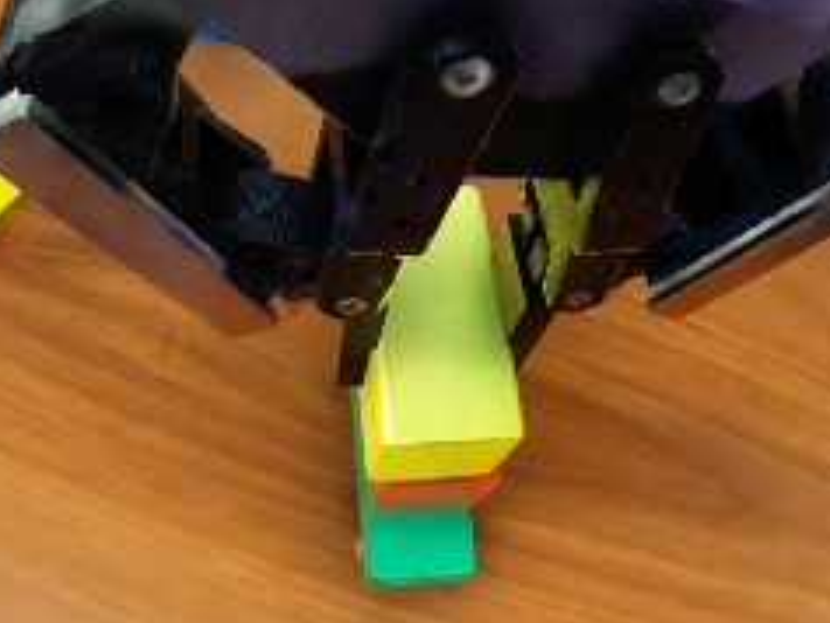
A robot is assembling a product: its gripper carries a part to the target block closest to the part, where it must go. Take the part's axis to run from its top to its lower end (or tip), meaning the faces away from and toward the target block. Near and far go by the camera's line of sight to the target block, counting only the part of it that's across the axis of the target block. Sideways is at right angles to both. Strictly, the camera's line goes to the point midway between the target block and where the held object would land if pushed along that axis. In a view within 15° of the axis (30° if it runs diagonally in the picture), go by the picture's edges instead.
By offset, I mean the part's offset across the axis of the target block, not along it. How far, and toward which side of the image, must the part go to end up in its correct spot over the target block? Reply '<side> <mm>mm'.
right 4.2mm
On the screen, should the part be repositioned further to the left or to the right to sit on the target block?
It should be repositioned further to the right.
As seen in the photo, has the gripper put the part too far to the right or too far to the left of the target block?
It has put it too far to the left.
